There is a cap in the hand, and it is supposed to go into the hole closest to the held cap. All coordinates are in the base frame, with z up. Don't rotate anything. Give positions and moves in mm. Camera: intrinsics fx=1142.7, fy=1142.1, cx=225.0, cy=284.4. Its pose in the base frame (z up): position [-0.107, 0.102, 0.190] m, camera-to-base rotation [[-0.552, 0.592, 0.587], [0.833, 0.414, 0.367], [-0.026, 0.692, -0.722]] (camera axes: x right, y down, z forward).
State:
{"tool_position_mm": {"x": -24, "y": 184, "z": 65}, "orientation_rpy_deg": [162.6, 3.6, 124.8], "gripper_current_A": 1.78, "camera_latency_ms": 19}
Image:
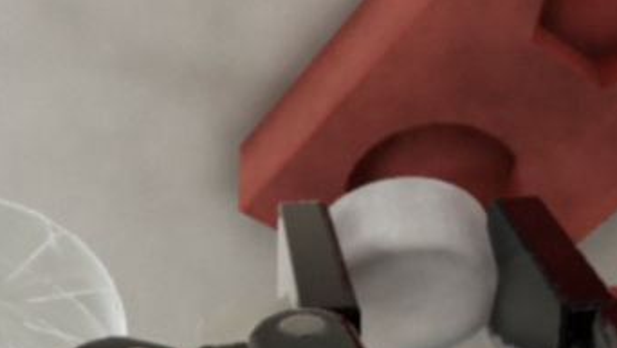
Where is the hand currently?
{"x": -24, "y": 184, "z": 65}
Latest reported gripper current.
1.78 A
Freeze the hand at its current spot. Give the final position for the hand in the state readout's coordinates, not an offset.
{"x": -24, "y": 184, "z": 65}
